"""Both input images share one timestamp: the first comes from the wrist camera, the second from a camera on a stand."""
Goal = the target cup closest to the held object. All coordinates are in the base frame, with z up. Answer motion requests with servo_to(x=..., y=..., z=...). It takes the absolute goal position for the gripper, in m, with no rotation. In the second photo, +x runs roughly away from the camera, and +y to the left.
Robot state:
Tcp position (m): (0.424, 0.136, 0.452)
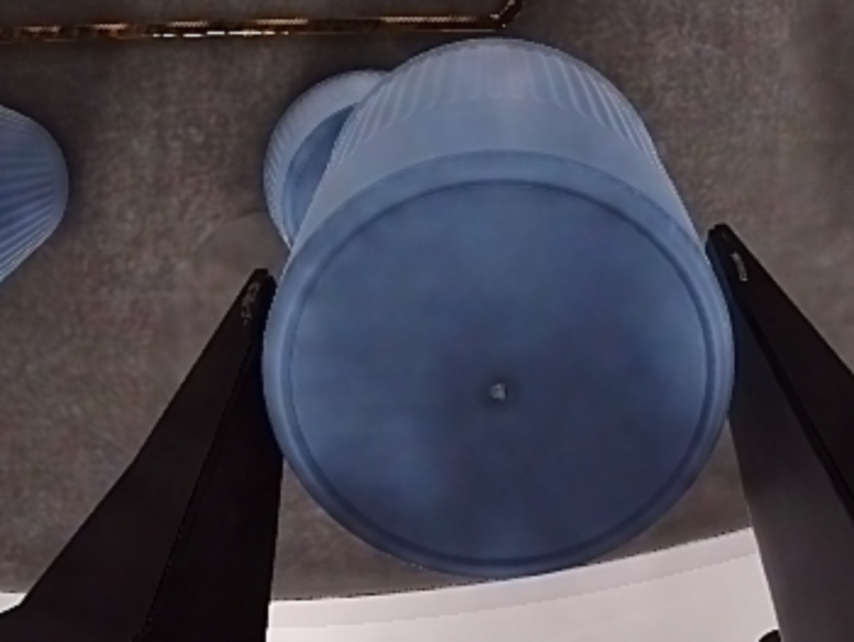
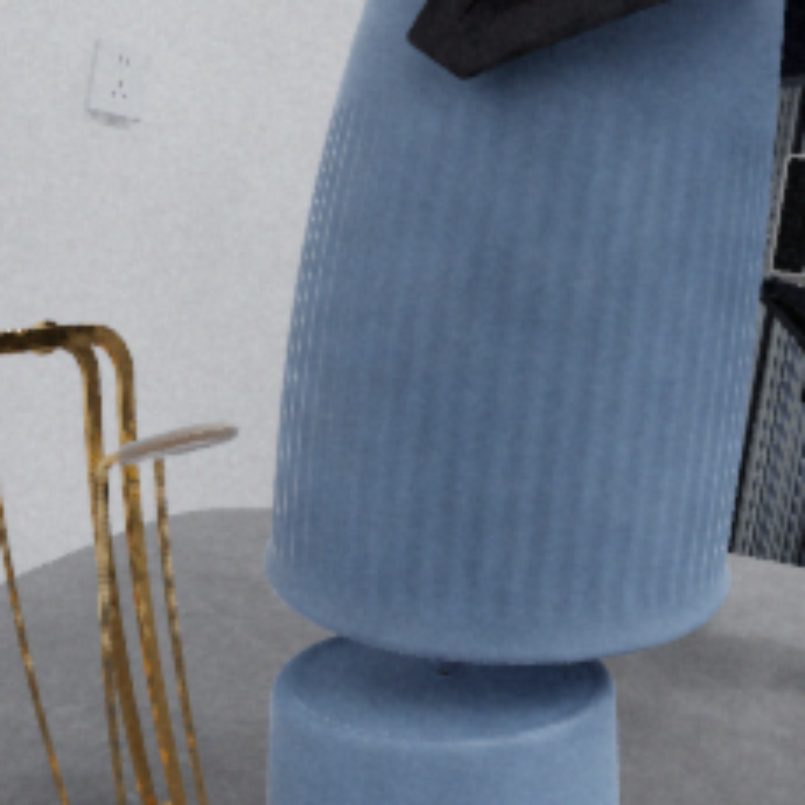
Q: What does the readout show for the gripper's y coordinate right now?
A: 0.136 m
